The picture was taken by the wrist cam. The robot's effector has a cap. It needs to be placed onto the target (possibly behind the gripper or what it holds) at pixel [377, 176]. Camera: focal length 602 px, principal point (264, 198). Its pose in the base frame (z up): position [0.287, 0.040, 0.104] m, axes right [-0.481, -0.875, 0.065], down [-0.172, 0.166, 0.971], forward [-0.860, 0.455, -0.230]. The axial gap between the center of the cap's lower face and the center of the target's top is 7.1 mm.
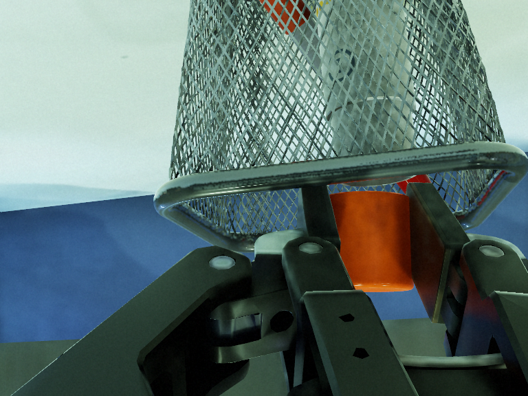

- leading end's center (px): (362, 200)
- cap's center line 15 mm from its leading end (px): (363, 253)
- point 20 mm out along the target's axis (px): (385, 244)
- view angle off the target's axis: 76 deg
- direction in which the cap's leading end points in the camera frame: [0.01, -0.98, 0.20]
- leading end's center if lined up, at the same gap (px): (380, 200)
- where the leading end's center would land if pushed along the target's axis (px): (359, 176)

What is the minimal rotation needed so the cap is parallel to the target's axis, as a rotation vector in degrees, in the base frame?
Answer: [5, 0, 0]

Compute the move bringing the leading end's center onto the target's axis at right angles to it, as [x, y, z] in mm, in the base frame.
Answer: [-3.6, -4.0, 0.0]

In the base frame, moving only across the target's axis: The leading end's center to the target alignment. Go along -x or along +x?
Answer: -x

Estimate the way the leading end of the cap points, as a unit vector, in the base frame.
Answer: [-0.01, -0.08, -1.00]

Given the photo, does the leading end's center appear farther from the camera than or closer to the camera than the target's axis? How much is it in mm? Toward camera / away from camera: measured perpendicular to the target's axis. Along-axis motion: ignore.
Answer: 2.3 mm closer

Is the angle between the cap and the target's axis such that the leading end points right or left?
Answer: right

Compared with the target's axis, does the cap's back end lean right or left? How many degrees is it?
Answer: 5 deg left
